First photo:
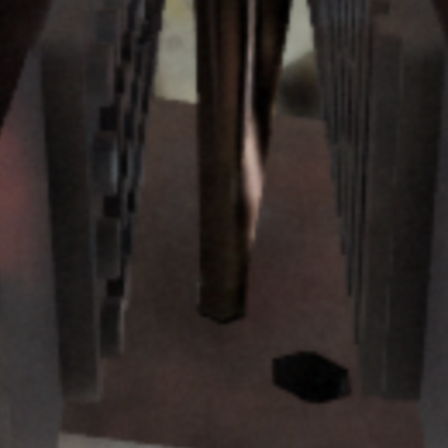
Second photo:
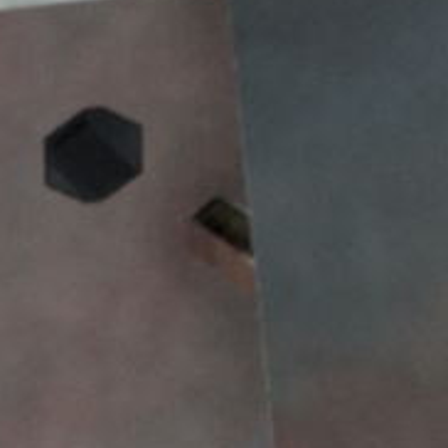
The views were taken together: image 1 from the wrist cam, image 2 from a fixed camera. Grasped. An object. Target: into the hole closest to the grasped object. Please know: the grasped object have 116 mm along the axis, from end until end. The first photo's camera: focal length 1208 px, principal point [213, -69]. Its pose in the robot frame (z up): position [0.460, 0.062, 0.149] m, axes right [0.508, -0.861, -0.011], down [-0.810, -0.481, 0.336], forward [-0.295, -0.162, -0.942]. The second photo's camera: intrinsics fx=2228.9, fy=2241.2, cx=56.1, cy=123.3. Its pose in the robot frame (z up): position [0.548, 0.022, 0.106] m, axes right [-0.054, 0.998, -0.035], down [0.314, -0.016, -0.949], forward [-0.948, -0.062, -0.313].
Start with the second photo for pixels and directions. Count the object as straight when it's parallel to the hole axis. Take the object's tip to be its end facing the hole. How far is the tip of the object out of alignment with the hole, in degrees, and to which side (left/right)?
7 degrees, left

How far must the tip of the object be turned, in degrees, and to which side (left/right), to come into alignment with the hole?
7 degrees, right

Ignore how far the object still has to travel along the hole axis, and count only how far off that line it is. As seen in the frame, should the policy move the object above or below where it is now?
Above

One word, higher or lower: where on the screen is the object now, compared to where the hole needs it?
lower
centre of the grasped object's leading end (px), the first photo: [221, 308]
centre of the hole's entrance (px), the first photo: [311, 376]
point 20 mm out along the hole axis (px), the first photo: [350, 199]
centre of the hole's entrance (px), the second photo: [93, 155]
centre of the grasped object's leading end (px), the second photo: [217, 229]
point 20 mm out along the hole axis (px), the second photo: [198, 248]
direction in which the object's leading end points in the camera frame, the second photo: [-0.43, -0.28, 0.86]
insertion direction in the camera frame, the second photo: [-0.32, -0.29, 0.90]
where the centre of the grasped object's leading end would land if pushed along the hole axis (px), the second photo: [209, 222]
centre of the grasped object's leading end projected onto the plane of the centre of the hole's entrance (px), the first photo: [219, 320]
